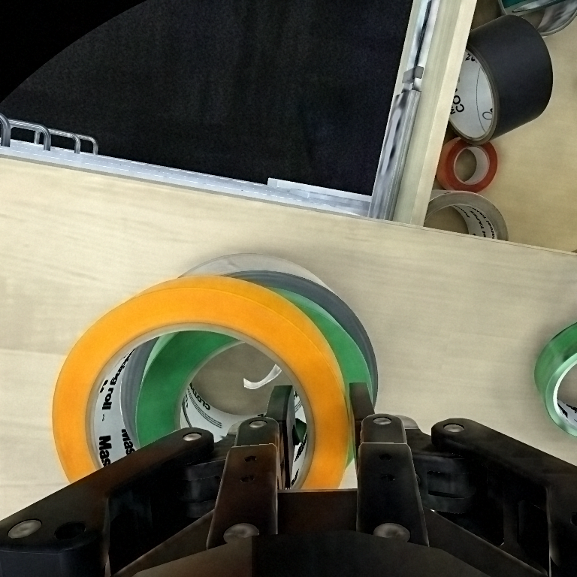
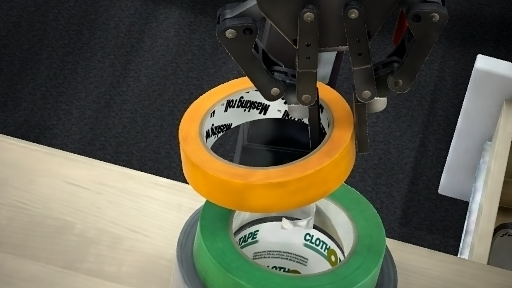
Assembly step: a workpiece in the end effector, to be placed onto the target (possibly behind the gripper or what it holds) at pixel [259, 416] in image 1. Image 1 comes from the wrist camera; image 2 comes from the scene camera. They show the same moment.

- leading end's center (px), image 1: (213, 405)
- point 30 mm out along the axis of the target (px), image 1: (266, 451)
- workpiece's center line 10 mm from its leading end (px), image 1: (207, 417)
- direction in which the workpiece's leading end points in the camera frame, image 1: [0.06, -0.21, 0.98]
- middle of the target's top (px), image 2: (293, 229)
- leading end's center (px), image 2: (268, 156)
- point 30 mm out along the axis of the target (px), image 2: (301, 194)
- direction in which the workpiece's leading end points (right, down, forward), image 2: [0.08, 0.78, 0.62]
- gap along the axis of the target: 33.8 mm
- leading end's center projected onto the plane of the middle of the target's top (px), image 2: (260, 197)
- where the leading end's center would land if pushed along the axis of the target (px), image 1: (212, 371)
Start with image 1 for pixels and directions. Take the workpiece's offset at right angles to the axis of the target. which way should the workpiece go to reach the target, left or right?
right
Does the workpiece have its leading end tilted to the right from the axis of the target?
yes
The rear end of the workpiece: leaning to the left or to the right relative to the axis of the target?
left
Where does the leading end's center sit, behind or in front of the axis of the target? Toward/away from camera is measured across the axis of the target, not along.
in front
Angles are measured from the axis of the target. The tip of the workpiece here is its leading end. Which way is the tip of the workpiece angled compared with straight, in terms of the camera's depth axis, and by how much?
Away from the camera, 3°
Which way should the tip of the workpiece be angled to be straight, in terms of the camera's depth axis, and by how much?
Toward the camera, 3°
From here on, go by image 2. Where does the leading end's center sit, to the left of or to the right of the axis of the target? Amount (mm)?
24.2 mm left
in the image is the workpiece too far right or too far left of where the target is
too far left
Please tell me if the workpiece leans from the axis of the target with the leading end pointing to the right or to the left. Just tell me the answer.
right
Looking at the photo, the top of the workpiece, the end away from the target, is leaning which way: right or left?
left
